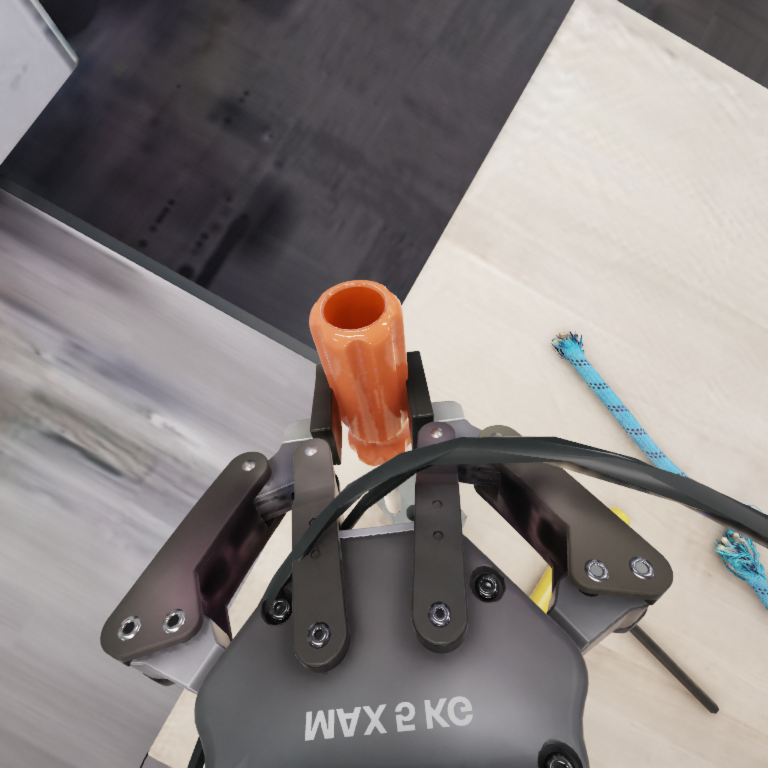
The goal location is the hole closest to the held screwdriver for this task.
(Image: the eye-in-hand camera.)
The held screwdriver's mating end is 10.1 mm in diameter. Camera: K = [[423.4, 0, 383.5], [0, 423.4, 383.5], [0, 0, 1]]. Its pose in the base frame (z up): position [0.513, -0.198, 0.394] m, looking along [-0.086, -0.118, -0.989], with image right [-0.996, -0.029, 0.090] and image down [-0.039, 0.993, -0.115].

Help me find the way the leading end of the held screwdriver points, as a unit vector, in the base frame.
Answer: [-0.18, 0.48, -0.86]
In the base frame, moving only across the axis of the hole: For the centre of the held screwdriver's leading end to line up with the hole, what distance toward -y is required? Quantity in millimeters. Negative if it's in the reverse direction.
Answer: 6
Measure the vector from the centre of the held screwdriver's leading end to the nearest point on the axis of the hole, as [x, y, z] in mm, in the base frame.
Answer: [-11.8, -6.1, -0.2]
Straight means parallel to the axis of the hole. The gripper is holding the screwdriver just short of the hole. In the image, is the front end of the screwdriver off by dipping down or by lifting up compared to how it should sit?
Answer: down
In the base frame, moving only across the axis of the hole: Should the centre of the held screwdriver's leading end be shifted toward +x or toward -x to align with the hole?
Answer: -x
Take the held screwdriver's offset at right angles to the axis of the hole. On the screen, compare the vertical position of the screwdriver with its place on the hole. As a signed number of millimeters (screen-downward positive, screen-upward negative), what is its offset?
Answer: +6 mm
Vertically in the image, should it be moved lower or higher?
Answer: Higher
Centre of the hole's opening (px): [414, 512]
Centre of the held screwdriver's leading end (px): [395, 513]
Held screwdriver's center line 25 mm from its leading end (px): [392, 499]
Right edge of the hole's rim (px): [422, 512]
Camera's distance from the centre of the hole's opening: 32.0 cm
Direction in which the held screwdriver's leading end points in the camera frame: [0.09, 0.58, 0.81]
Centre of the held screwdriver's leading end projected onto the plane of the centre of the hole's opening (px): [397, 521]
